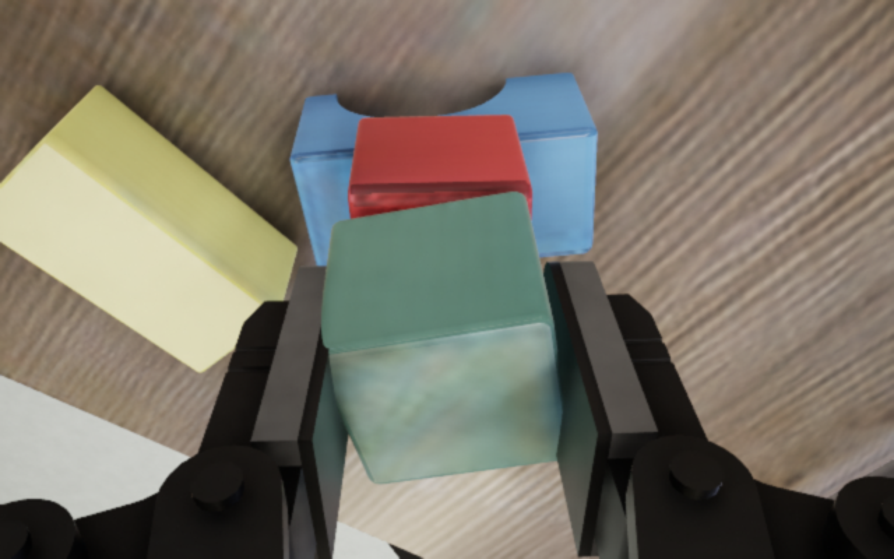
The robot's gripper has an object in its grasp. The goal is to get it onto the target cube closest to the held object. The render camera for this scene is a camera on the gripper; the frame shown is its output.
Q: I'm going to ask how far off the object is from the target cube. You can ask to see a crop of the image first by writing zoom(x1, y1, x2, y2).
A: zoom(290, 160, 630, 500)
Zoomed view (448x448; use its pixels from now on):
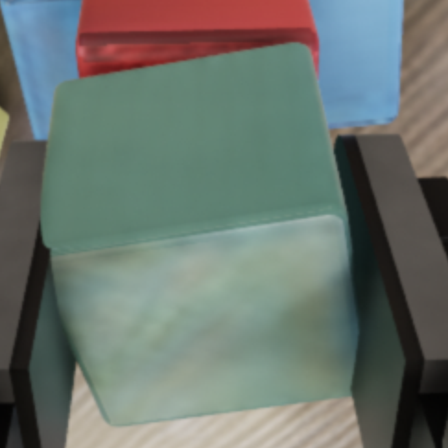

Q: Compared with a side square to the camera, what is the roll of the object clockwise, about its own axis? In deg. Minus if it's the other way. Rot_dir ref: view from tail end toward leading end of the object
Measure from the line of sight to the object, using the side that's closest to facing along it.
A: -9

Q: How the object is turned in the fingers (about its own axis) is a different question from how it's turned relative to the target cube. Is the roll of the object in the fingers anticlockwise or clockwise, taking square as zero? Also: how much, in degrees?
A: Anticlockwise, 10°

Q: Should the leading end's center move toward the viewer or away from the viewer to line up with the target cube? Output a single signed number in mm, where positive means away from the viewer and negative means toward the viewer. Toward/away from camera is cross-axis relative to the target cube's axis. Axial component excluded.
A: -0.3

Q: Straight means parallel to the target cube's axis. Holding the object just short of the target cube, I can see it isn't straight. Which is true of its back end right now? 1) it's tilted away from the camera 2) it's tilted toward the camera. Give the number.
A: 1

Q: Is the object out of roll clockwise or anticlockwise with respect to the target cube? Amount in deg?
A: Anticlockwise, 10°

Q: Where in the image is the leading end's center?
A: [202, 152]

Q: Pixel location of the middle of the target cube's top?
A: [201, 144]

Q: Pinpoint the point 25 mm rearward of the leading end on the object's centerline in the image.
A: [208, 303]

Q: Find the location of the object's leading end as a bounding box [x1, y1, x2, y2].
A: [50, 34, 335, 250]

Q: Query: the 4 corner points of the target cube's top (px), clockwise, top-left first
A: [74, 49], [325, 43], [312, 226], [94, 232]

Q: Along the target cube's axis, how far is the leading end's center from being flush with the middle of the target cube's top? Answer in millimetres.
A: 1.3 mm

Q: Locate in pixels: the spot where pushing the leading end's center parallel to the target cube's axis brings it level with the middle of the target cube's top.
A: [202, 146]

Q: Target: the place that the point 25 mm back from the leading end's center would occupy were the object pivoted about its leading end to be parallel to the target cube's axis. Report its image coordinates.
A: [207, 292]
